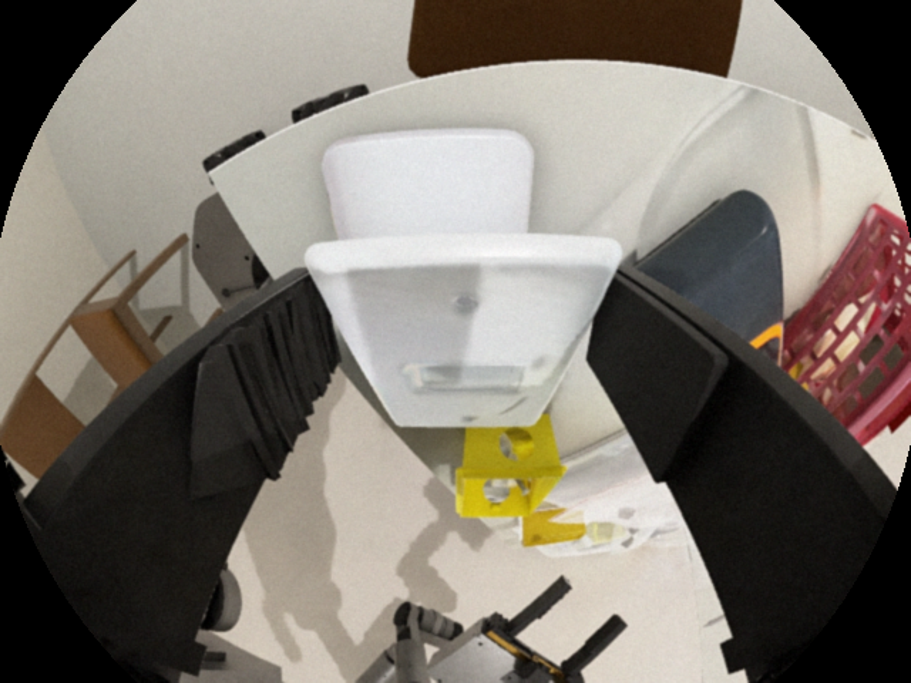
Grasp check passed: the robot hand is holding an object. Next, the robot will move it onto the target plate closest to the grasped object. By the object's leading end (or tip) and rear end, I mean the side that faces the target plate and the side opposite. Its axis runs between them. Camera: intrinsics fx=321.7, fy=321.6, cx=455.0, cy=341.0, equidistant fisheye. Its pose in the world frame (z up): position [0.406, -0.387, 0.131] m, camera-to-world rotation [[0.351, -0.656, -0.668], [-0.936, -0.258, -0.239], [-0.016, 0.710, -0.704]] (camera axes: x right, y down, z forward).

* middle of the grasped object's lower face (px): (465, 364)
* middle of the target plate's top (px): (432, 288)
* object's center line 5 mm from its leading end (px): (465, 377)
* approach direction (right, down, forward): [0.02, -0.71, 0.70]
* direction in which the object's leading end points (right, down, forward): [0.00, -0.84, 0.55]
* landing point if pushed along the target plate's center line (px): (465, 310)

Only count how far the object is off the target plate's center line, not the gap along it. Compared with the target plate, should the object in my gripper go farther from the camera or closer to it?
It should go closer to the camera.

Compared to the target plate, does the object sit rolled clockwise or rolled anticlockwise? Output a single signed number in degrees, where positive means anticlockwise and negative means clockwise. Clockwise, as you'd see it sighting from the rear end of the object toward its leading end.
0

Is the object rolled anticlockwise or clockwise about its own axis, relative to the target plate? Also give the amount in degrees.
0°

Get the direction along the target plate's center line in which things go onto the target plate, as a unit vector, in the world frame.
[0.00, 0.00, -1.00]

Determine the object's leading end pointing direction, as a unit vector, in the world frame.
[0.18, 0.08, -0.98]

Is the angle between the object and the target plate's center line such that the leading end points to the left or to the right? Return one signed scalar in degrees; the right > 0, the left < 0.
-1

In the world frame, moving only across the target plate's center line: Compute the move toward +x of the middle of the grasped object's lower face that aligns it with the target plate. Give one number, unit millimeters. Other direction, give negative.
6.0

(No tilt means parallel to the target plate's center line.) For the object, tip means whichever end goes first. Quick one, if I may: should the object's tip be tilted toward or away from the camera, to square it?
Away

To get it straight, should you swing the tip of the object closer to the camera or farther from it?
farther

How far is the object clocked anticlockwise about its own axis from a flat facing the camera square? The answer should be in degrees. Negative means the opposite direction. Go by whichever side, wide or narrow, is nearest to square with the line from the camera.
0
